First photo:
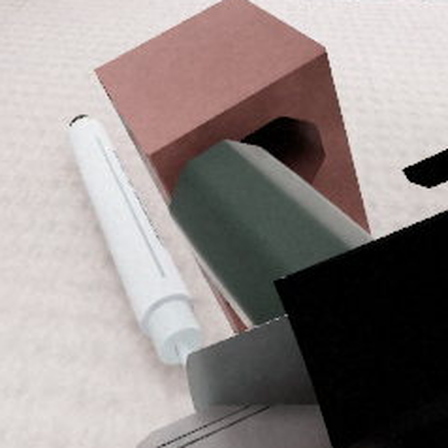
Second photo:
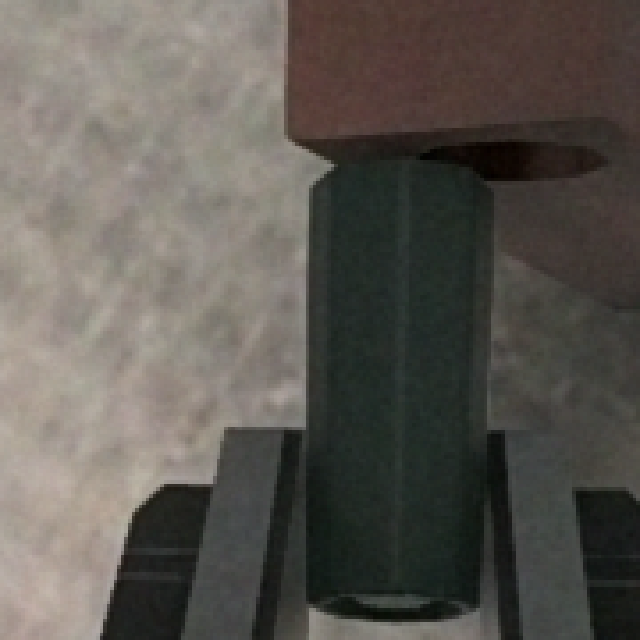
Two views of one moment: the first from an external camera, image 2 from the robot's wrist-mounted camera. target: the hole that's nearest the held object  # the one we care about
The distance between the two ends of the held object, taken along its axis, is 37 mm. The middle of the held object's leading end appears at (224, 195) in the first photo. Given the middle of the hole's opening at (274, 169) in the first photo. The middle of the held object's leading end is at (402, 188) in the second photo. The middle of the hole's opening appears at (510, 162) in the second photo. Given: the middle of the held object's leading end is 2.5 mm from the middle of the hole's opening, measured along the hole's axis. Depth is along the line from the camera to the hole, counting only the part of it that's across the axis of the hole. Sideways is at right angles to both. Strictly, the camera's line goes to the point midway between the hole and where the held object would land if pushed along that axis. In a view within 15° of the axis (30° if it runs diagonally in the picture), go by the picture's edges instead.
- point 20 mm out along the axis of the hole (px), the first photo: (371, 270)
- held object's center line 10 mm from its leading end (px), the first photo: (263, 235)
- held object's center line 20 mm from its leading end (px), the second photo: (397, 412)
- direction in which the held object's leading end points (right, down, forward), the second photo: [0.03, -0.95, 0.30]
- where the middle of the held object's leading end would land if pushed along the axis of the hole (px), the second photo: (402, 160)
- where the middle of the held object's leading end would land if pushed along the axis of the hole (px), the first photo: (215, 184)

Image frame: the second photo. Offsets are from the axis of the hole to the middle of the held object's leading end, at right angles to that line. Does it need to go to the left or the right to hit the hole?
right

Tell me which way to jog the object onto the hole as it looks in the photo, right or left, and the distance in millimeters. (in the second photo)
Right, 9.3 millimeters

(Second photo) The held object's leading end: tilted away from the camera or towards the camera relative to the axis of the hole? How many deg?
9° away

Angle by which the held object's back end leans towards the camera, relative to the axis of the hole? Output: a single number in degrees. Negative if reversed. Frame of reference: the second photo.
9

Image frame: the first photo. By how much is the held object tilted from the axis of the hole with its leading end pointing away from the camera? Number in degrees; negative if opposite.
8

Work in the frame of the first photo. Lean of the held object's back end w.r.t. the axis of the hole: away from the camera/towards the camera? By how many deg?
8° towards
